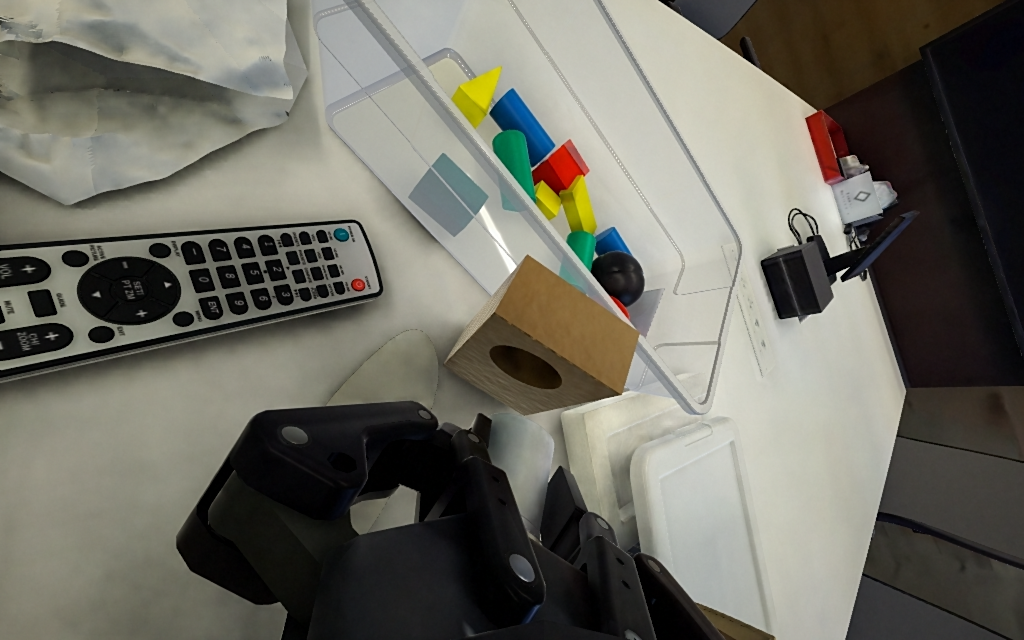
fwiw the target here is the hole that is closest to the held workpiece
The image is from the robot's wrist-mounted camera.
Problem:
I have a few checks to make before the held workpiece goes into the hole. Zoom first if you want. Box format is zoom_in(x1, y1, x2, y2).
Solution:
zoom_in(420, 350, 620, 550)
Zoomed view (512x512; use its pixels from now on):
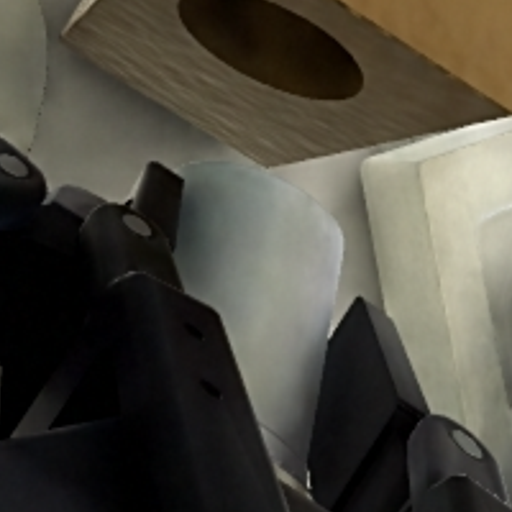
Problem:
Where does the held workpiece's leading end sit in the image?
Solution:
(253, 215)
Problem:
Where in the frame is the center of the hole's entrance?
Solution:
(268, 47)
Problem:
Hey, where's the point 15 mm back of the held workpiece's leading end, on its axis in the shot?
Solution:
(228, 286)
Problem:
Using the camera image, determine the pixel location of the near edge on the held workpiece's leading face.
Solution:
(274, 172)
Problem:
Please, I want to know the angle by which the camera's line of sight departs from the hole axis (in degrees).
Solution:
68°
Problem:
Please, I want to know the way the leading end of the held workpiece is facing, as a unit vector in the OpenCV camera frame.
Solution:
[0.33, -0.65, 0.69]
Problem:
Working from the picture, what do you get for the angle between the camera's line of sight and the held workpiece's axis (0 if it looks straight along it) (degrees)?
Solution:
63°
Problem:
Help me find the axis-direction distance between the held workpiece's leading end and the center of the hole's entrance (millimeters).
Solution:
31.9 mm
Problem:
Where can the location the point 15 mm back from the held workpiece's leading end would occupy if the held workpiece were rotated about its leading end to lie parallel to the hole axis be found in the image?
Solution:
(221, 290)
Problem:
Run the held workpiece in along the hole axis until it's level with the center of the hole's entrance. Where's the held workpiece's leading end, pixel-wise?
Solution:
(313, 76)
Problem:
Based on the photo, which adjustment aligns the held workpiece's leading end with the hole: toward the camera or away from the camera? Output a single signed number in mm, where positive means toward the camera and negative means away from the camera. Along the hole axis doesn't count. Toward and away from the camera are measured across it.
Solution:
4.0
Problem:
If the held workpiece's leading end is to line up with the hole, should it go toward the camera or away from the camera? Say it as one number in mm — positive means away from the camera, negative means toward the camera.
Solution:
-4.0
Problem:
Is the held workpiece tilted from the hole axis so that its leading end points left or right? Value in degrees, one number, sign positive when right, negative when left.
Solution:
-3
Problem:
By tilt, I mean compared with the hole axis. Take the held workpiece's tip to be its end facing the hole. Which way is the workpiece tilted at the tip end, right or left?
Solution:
Left
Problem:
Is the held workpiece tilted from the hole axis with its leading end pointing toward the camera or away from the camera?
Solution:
Away
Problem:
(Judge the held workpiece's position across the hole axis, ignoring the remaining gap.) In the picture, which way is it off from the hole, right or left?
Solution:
right
